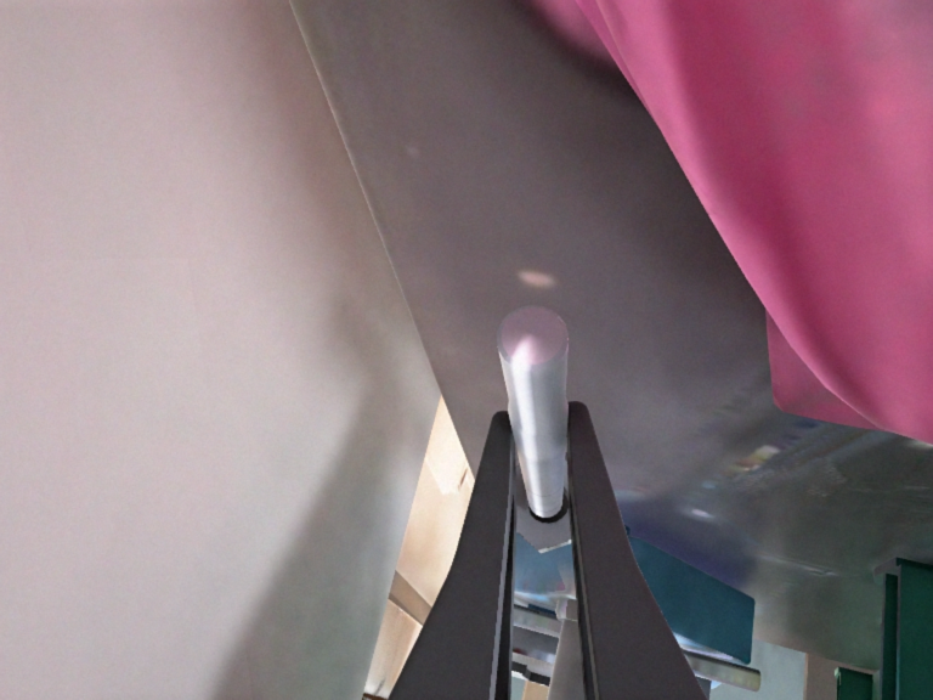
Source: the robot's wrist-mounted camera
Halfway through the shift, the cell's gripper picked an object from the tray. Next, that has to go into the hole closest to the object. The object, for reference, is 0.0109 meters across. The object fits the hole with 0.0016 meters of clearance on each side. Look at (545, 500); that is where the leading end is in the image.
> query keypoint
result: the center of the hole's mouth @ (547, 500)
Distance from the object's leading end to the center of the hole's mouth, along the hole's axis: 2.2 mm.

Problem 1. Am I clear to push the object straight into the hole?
No. Tilt the object's tail end 4° toward the bottom of the picture, pivoting on its leading end. Then push it straight in.
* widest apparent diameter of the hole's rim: 45 px
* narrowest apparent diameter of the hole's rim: 43 px
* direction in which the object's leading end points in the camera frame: [0.12, 0.36, 0.92]
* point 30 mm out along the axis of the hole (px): (544, 490)
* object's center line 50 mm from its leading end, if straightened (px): (539, 481)
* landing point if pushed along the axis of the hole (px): (545, 501)
